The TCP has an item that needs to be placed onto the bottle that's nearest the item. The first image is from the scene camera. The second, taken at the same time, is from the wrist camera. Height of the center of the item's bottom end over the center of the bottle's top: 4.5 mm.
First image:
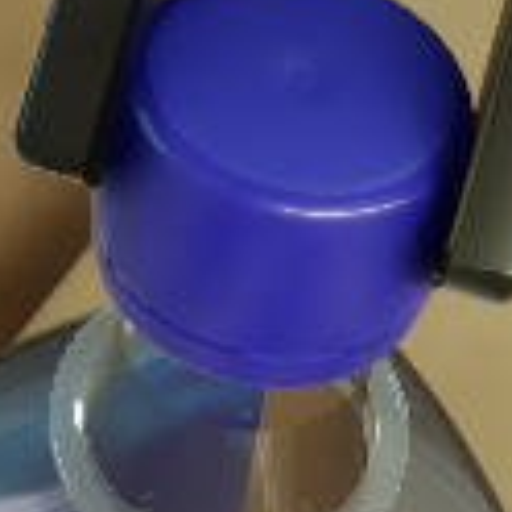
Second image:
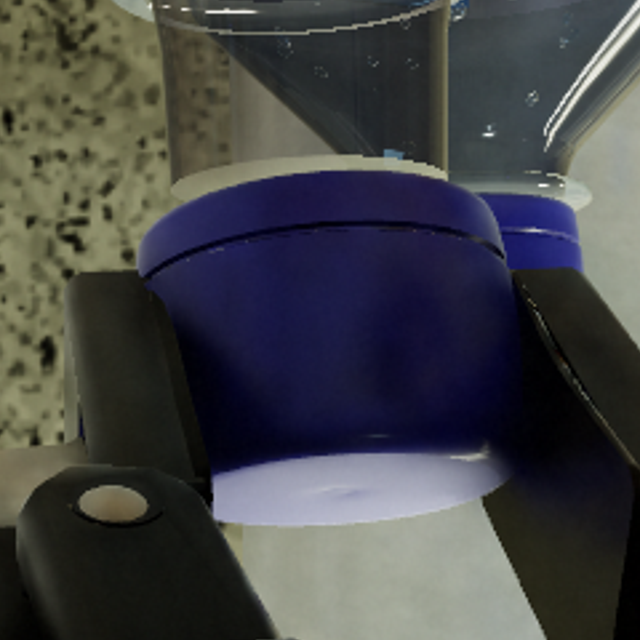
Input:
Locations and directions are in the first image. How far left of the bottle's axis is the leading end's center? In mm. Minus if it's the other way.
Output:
0

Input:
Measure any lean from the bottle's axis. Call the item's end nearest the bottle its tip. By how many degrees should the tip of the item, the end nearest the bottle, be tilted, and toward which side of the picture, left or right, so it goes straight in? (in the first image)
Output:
2° to the right

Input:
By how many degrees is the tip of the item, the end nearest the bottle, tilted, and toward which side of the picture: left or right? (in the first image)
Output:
2° to the left

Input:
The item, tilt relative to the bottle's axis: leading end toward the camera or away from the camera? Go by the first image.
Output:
Toward

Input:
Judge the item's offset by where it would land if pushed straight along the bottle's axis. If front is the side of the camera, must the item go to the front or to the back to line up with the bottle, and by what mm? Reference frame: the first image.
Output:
To the front, 3 mm.
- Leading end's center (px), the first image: (260, 260)
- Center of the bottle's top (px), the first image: (249, 315)
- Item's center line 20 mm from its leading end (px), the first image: (299, 94)
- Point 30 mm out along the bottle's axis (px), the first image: (284, 111)
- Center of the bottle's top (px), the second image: (307, 186)
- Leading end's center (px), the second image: (313, 233)
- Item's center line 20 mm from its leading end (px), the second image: (334, 469)
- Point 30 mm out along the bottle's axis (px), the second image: (320, 545)
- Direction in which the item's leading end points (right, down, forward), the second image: [-0.02, -0.95, 0.31]
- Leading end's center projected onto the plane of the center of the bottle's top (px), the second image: (311, 179)
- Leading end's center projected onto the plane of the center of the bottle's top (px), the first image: (255, 289)

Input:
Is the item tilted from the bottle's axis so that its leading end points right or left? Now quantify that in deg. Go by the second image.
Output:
Left, 3°

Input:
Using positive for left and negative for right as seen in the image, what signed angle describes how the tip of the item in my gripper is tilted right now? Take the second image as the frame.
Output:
3°
